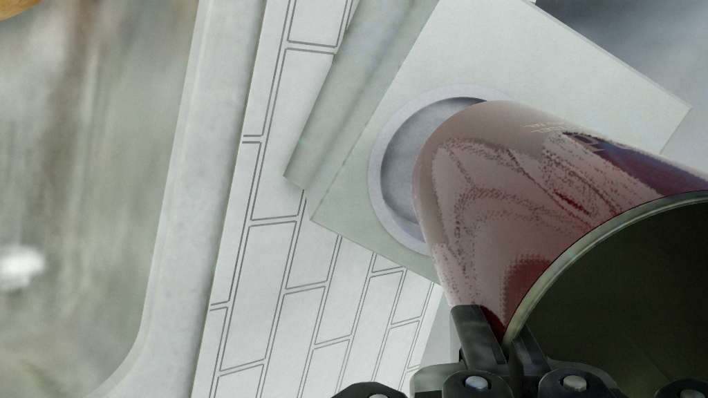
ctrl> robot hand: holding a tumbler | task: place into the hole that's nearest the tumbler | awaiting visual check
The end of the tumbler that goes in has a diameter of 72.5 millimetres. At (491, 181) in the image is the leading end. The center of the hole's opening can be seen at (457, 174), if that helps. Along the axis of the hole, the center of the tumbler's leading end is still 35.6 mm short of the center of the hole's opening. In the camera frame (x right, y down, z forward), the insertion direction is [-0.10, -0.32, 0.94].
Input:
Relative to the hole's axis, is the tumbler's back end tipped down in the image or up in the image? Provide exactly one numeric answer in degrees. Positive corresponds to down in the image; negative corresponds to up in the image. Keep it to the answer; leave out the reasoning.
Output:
1

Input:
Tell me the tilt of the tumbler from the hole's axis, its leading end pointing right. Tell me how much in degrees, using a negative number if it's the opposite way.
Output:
-1

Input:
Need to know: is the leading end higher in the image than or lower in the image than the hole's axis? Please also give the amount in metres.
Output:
higher, 0.007 m

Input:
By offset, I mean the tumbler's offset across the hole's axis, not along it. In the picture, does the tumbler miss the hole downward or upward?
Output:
It misses upward in the picture.

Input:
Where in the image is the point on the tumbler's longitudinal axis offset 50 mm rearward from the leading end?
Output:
(536, 226)

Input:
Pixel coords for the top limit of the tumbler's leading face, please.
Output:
(497, 99)

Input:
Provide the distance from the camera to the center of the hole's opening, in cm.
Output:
32.3 cm

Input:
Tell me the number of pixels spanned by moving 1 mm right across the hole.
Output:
2.1

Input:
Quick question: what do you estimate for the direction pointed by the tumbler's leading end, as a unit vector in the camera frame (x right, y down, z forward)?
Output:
[-0.12, -0.34, 0.93]

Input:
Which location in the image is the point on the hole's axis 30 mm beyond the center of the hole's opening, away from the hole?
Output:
(475, 194)

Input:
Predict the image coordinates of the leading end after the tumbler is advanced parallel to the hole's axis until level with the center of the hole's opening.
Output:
(469, 159)

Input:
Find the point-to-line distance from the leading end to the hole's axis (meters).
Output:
0.009 m
